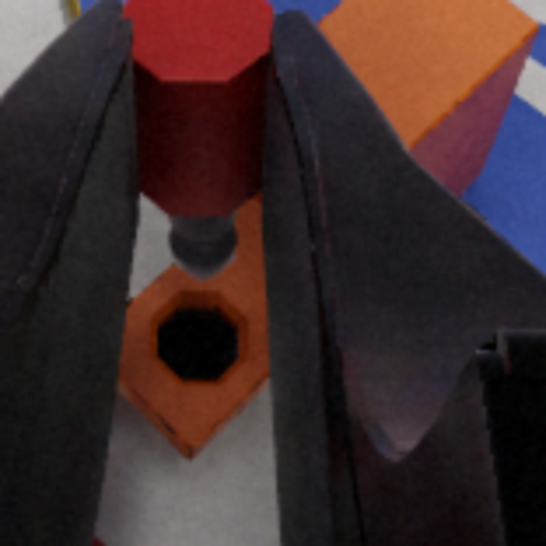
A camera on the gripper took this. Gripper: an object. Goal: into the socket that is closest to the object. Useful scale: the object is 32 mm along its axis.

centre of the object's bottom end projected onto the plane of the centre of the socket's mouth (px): [196, 314]
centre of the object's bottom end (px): [204, 271]
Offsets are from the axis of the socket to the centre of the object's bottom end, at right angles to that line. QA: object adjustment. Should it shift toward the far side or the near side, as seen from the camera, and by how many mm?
Near side, 2.2 mm
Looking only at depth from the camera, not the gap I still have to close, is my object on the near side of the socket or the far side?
It's on the far side.
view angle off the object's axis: 36.7°
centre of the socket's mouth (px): [199, 337]
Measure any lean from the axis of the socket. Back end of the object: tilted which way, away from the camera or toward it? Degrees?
Away from the camera, 10.6°
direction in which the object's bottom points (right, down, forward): [0.01, 0.77, 0.64]
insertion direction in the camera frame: [-0.09, 0.63, 0.78]
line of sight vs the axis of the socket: 23.6°
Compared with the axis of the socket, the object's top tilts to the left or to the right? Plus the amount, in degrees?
7.2° left
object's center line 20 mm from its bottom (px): [199, 122]
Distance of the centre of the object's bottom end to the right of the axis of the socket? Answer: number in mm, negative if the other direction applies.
-0.6
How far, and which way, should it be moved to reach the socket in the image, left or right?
0.6 mm right
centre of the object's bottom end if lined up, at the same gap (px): [206, 294]
